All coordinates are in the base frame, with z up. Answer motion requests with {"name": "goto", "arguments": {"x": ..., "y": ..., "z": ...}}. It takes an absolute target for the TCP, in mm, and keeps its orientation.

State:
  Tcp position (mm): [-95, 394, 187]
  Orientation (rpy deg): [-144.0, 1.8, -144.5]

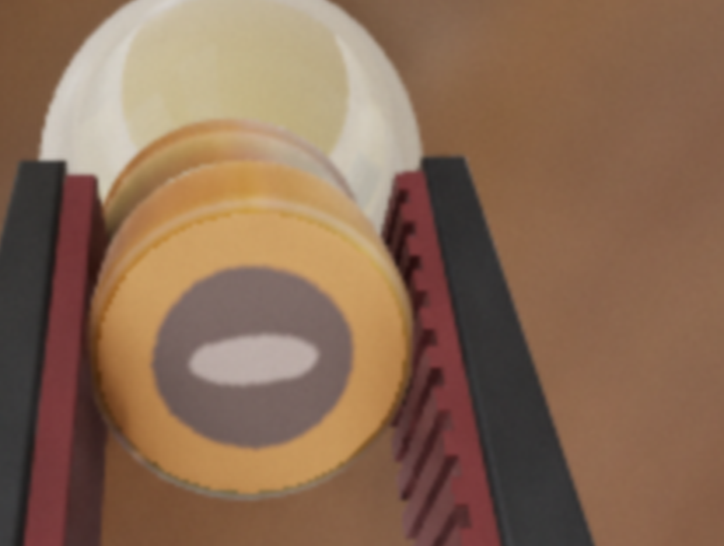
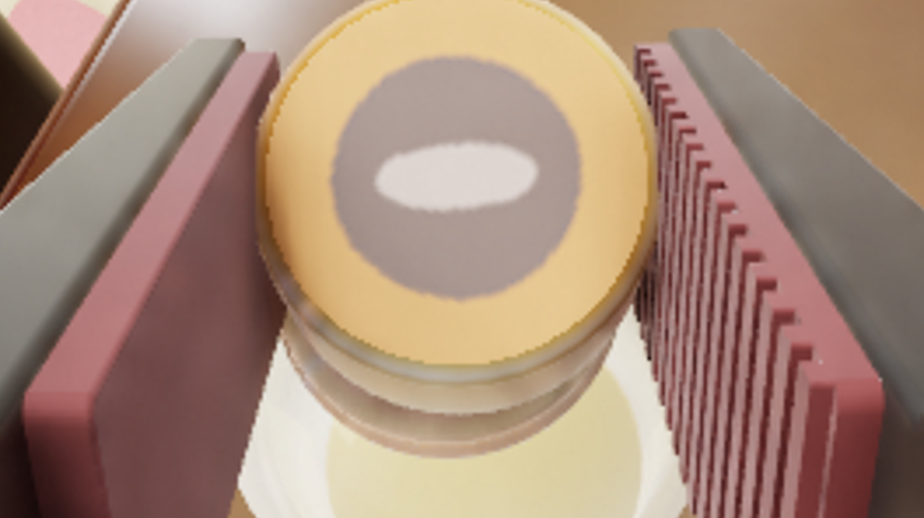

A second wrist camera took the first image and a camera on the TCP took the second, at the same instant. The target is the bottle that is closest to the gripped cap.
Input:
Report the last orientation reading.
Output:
[-144.0, 1.8, -144.5]
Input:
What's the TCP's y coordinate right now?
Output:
394
